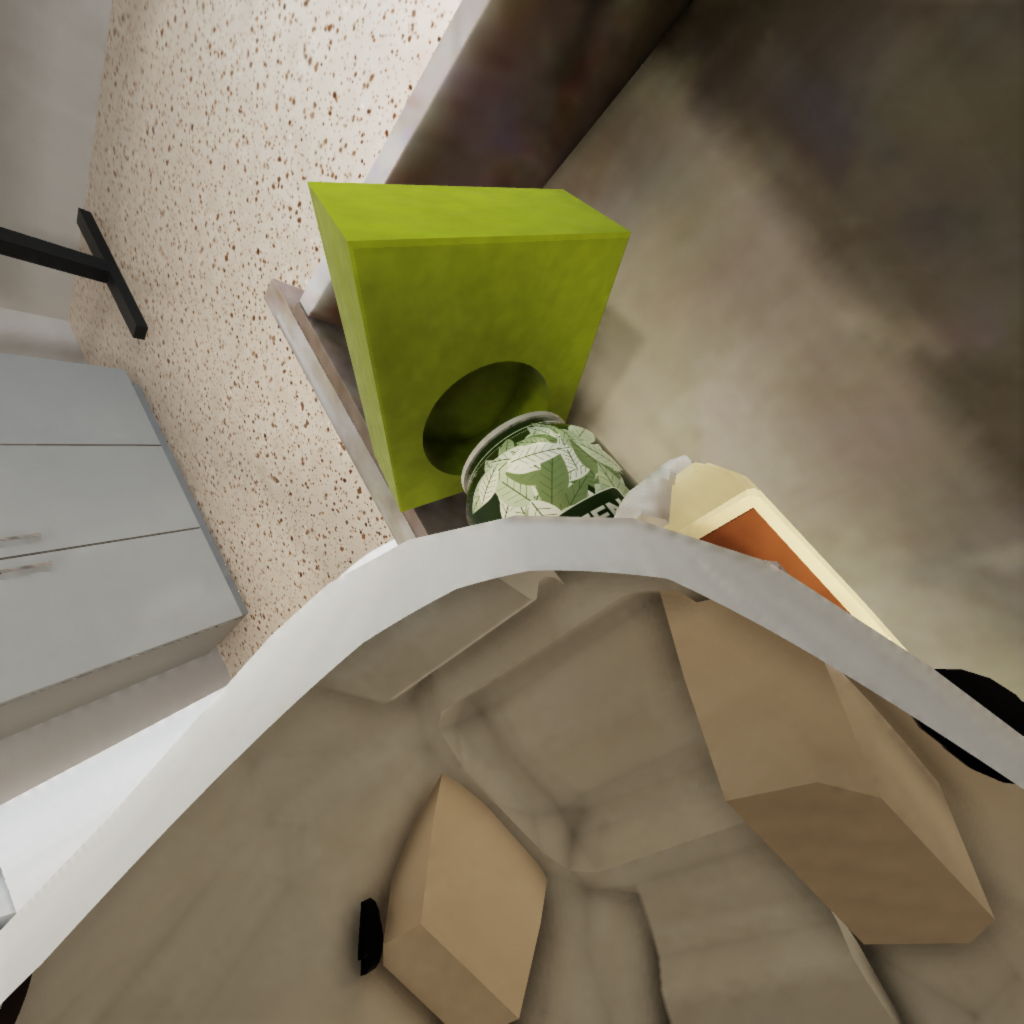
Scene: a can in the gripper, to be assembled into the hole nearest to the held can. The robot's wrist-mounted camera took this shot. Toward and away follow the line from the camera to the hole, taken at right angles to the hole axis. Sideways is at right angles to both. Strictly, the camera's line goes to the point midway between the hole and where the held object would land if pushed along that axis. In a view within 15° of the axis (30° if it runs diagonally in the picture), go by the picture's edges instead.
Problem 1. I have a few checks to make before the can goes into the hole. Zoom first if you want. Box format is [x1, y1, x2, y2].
[360, 290, 670, 600]
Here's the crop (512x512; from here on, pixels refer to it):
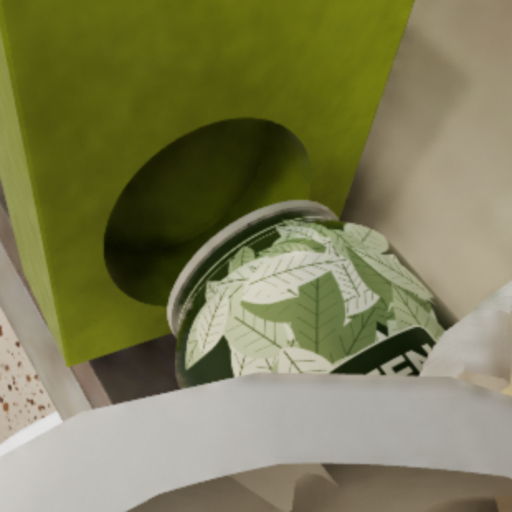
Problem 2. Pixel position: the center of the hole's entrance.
[213, 224]
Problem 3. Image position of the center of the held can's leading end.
[255, 278]
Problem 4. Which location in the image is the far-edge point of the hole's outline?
[251, 276]
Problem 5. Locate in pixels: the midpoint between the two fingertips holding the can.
[380, 422]
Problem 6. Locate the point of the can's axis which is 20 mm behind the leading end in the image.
[293, 332]
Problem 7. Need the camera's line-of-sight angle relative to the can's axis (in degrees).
58°
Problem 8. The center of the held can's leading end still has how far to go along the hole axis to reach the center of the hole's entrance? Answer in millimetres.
28 mm
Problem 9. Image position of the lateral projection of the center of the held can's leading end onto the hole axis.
[258, 287]
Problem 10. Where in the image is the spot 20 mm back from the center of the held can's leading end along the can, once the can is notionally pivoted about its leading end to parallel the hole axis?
[293, 331]
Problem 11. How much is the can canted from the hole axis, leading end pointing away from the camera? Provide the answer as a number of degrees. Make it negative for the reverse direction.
-1
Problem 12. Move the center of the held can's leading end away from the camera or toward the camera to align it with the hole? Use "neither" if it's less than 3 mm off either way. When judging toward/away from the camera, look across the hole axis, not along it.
Away
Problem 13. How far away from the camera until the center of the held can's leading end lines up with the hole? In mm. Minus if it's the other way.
4
